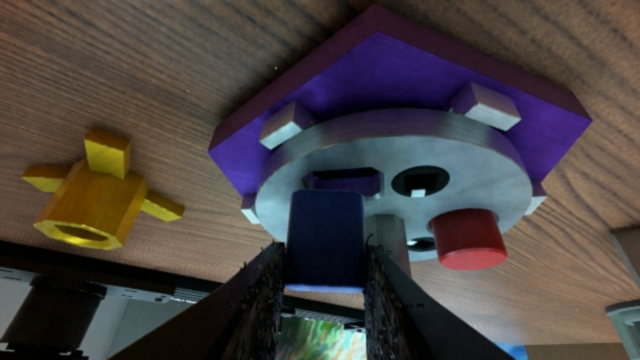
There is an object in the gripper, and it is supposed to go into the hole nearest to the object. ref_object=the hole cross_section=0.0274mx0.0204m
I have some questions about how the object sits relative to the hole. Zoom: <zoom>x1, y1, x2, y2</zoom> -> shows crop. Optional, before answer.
<zoom>240, 120, 440, 320</zoom>
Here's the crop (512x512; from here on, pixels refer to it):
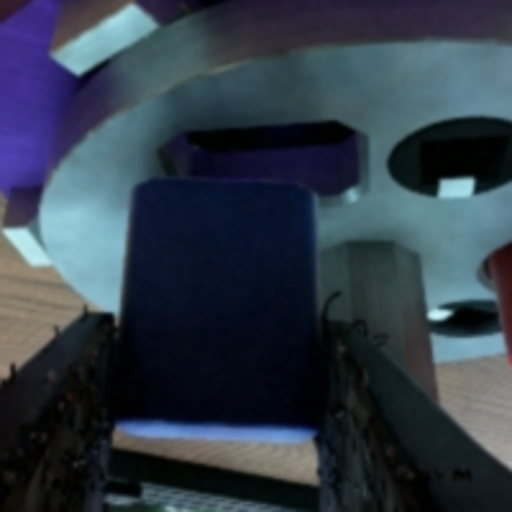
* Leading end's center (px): (223, 202)
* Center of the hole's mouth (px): (265, 172)
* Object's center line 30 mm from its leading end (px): (216, 417)
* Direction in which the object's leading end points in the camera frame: [0.04, -0.90, 0.43]
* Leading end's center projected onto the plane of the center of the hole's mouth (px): (224, 180)
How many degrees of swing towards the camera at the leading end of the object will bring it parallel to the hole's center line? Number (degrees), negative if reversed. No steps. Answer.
-9
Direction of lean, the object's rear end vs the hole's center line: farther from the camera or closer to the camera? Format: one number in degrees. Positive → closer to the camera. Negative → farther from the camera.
-9
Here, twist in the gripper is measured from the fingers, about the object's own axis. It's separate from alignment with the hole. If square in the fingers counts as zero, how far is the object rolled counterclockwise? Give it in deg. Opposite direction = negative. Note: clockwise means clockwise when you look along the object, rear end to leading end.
0
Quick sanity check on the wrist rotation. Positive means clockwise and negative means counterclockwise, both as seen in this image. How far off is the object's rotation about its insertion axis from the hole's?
11°
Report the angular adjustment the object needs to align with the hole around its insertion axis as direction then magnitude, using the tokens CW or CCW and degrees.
CCW 11
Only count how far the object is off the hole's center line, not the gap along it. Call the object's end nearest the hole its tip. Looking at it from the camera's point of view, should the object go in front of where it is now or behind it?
front
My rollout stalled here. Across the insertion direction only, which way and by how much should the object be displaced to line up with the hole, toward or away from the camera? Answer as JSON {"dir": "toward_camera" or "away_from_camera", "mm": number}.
{"dir": "toward_camera", "mm": 2.7}
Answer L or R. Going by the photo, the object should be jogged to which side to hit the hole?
R
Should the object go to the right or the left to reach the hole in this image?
The right
